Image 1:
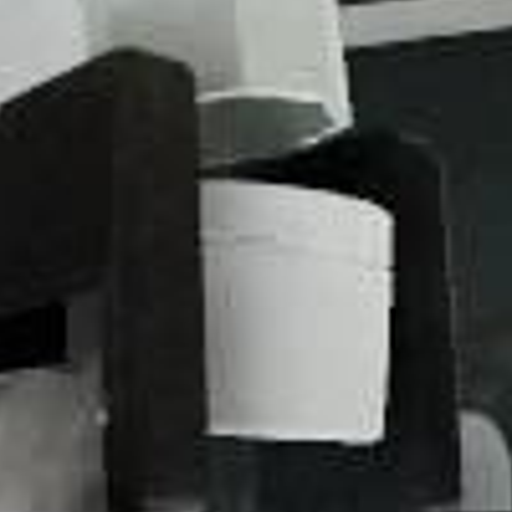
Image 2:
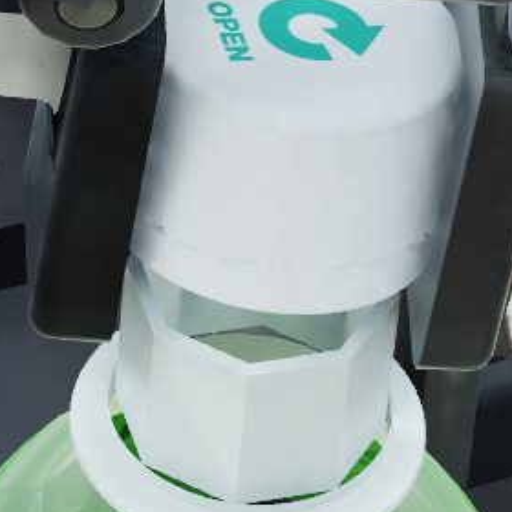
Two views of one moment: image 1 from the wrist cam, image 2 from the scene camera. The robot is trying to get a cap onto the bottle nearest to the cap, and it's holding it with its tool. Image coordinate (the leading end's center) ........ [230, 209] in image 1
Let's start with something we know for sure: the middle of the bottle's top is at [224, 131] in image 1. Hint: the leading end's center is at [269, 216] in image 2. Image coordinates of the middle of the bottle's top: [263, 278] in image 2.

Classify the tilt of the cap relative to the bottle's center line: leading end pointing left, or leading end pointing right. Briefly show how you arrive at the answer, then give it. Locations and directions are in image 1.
Leading end at [230, 209]
20 mm back along its center line: [218, 427]
If it were straight, that would be at [250, 426]
The difference has a component of 32.4 px left
At about 11.15 px/mm, that's 32.4 / 11.15 = 2.9 mm
Its rear end leans asin(2.9 / 20) = 8° that way, so its leading end points right
Answer: right
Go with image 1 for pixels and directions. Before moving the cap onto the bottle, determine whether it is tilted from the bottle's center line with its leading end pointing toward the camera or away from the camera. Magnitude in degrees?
2° toward
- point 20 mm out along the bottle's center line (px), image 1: [244, 343]
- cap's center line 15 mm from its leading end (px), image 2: [292, 79]
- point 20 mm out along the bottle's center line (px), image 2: [279, 115]
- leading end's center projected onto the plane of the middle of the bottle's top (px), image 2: [263, 276]
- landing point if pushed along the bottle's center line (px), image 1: [222, 132]
